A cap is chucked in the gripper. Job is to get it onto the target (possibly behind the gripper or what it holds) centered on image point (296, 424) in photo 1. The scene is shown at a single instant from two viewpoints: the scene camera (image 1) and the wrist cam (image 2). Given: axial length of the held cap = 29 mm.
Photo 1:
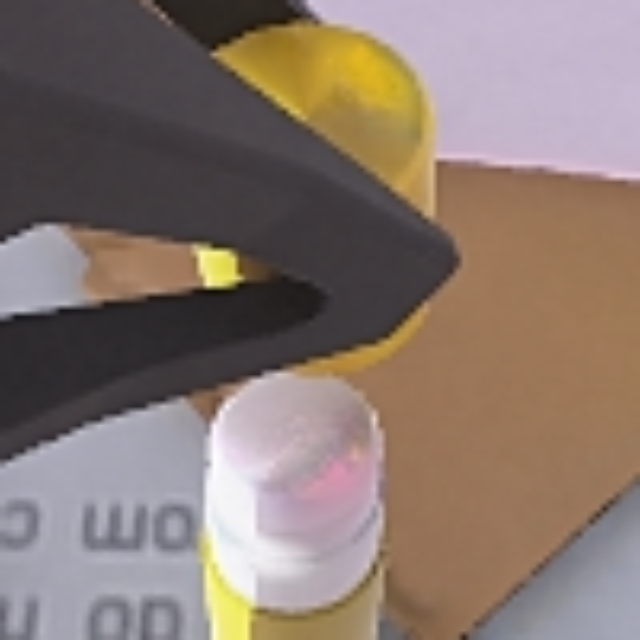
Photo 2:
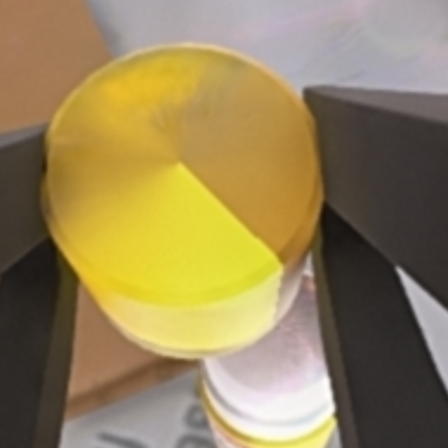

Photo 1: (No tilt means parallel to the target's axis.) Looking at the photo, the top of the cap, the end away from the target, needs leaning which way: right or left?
right
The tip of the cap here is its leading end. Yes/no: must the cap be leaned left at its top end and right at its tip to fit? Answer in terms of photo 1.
no
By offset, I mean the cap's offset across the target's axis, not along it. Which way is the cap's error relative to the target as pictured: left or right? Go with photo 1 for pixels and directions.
Right
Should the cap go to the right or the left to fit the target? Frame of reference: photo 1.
It should go to the left.
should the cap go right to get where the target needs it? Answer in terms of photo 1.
no
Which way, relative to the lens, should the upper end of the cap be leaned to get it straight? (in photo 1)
Away from the lens
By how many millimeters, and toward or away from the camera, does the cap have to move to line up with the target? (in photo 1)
11 mm toward the camera.
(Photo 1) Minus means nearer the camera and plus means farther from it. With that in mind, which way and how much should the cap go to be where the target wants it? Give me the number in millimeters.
-11 mm
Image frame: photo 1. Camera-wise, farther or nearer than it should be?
Farther
